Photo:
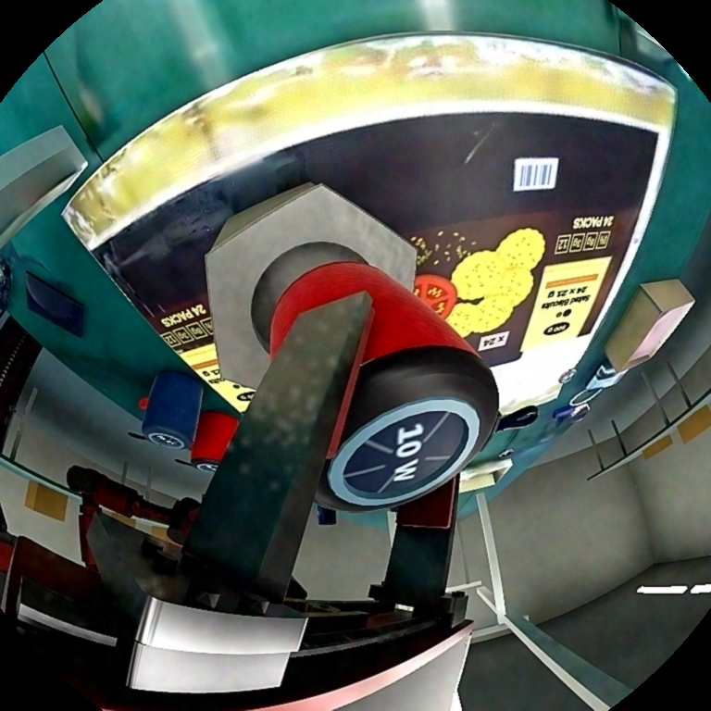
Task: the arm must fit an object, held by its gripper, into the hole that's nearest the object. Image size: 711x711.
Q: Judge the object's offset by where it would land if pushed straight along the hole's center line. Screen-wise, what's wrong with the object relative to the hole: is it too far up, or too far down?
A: It's too far down on the screen.
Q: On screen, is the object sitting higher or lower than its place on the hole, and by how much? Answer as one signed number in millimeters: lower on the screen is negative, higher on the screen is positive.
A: -5.5 mm
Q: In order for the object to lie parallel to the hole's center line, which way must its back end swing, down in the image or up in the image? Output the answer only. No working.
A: up
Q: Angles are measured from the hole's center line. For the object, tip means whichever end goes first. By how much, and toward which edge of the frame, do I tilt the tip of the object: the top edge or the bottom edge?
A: 7° toward the bottom edge
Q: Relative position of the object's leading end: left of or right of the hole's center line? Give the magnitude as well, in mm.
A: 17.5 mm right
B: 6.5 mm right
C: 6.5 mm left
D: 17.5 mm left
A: B
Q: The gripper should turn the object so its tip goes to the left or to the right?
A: So the tip goes to the left.
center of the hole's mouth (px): [320, 310]
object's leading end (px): [340, 328]
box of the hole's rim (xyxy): [251, 242, 382, 370]
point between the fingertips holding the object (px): [398, 392]
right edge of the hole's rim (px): [382, 303]
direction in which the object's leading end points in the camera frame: [-0.27, -0.53, 0.80]
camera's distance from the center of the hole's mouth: 17.3 cm
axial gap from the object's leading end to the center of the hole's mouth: 18.0 mm
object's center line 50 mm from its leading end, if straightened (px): [380, 371]
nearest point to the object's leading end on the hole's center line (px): [328, 319]
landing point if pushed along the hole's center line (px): [331, 317]
